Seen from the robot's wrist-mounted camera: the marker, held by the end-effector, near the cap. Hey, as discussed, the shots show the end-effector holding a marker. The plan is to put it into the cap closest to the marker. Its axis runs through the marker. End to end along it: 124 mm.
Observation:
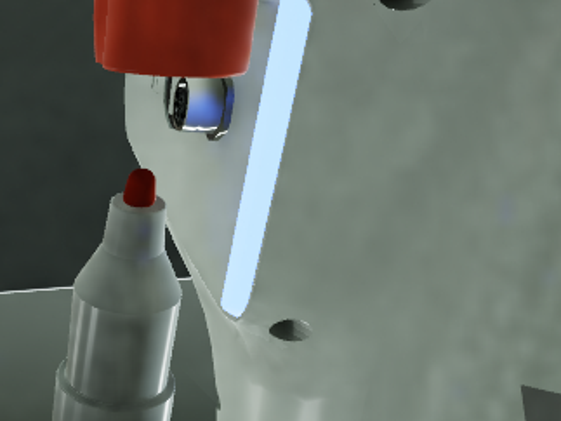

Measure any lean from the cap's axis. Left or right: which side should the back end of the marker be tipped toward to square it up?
Right
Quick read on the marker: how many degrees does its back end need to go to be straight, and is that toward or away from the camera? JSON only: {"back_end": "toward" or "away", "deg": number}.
{"back_end": "toward", "deg": 11}
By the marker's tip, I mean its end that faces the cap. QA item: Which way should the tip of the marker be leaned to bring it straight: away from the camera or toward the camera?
The tip should be leaned 11° away from the camera.
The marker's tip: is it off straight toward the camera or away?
Toward, by 11°.
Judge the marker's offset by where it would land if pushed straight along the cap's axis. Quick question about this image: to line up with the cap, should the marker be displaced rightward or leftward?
It should be displaced rightward.
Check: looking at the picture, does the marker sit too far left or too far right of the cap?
Too far left
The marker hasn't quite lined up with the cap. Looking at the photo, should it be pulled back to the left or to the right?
It should be pulled back to the right.
